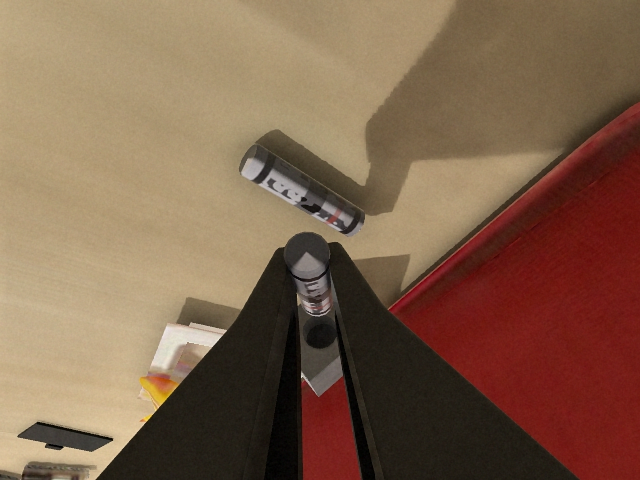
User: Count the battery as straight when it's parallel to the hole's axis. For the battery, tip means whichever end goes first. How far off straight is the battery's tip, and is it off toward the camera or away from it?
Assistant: 7.1°, away from the camera
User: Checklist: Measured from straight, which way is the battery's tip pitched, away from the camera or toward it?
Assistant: The tip is pitched 7.1° away from the camera.
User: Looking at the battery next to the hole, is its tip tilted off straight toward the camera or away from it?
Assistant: Its tip is tilted off away from the camera.
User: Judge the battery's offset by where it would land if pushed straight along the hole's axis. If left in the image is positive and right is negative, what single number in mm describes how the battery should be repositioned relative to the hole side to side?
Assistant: +2 mm
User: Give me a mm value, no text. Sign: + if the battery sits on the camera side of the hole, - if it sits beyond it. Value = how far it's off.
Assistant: -2
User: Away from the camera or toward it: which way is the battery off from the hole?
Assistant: away
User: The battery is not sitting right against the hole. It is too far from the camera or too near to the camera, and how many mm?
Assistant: Too far from the camera, by 2 mm.
